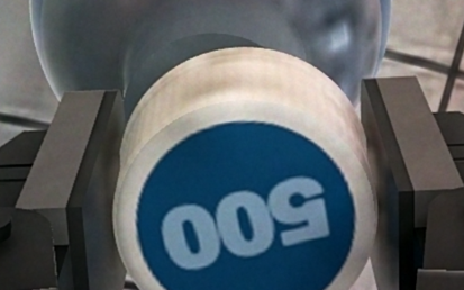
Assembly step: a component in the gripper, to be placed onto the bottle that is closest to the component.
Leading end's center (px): [244, 165]

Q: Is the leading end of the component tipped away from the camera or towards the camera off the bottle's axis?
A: Away

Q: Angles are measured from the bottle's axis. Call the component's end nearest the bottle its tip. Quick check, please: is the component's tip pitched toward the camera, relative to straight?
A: No
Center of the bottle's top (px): [213, 119]
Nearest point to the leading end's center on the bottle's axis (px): [213, 165]
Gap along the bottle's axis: 14.9 mm

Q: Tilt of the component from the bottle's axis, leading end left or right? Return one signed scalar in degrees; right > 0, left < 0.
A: 1

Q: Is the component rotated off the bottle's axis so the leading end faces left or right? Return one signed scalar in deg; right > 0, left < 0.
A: 1
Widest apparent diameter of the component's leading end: 248 px
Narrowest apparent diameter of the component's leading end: 229 px

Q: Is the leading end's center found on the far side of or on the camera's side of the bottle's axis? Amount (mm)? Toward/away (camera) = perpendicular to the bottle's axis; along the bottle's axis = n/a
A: Far side, 0.1 mm
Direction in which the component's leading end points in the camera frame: [-0.04, -0.30, 0.95]
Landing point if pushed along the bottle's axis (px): [241, 119]

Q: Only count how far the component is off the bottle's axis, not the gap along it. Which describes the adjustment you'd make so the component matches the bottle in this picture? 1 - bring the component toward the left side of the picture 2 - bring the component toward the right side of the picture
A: 1

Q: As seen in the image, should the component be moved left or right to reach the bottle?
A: Left
